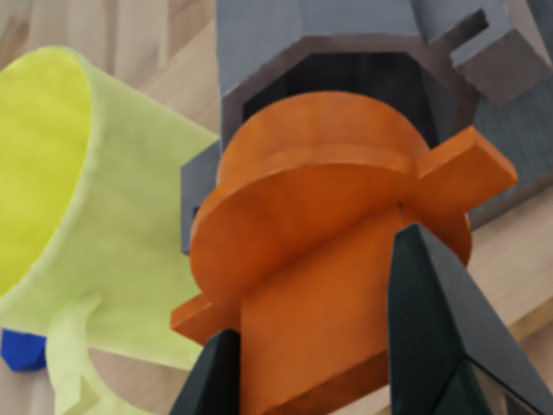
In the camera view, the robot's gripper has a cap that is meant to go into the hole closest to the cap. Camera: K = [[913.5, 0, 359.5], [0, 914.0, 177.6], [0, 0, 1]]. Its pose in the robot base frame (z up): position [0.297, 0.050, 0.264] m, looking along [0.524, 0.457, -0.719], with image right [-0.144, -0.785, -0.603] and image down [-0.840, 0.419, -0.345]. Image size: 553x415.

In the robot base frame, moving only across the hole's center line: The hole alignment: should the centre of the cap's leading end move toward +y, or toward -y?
-y

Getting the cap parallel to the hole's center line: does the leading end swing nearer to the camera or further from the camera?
Nearer

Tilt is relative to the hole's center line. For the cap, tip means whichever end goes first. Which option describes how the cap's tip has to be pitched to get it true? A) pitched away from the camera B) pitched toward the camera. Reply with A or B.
B

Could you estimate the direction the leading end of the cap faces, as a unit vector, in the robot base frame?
[0.98, 0.08, -0.20]

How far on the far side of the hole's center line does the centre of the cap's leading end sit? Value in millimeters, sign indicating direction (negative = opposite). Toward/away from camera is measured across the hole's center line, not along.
-2.9

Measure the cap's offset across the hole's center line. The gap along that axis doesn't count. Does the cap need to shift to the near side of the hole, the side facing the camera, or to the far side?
far

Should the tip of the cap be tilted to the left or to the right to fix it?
The tip should be tilted to the left.

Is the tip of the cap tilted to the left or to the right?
The tip is tilted to the right.

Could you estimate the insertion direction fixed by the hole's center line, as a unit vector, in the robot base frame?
[0.99, 0.10, -0.14]

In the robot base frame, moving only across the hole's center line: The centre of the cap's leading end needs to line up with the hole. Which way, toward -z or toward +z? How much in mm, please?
-z, 5.3 mm

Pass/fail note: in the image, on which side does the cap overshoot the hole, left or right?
Left

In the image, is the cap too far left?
Yes
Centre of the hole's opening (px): (349, 134)
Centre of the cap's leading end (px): (325, 166)
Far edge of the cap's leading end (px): (337, 231)
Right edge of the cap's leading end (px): (426, 153)
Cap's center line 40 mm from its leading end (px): (339, 355)
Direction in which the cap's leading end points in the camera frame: [-0.08, -0.72, 0.69]
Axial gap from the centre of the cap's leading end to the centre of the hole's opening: 9.7 mm
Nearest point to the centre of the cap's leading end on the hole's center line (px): (356, 171)
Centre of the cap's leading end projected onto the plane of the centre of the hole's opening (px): (319, 128)
